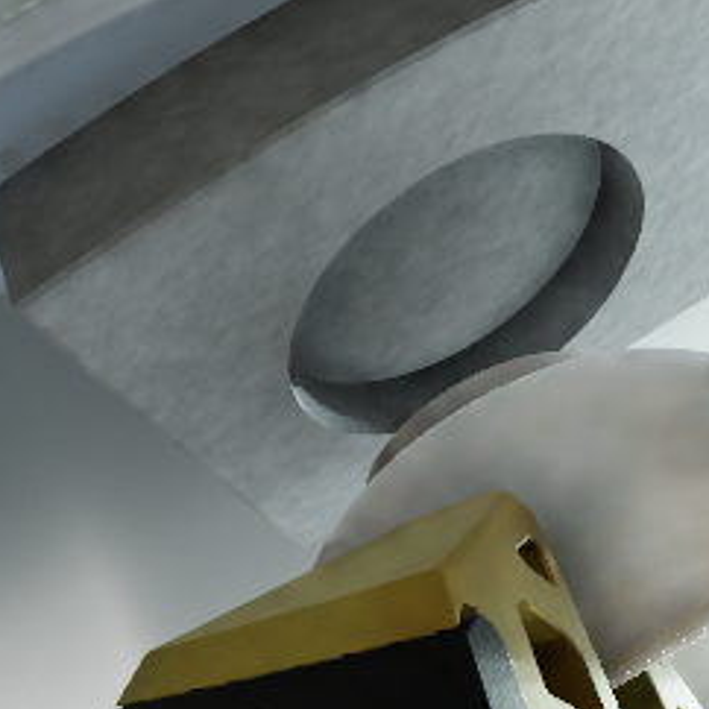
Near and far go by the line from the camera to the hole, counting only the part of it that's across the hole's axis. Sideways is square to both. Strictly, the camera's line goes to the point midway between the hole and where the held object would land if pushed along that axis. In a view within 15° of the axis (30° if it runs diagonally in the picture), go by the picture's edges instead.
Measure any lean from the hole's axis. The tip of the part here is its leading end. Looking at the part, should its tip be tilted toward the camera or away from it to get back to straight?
toward
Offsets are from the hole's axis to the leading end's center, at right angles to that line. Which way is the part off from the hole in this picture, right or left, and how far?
Left, 14.1 mm
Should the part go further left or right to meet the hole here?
right
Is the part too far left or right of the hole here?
left
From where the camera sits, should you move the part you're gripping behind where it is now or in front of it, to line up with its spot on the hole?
Behind
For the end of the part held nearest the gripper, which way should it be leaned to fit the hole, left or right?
right
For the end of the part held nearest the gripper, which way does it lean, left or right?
left
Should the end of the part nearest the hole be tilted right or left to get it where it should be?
left
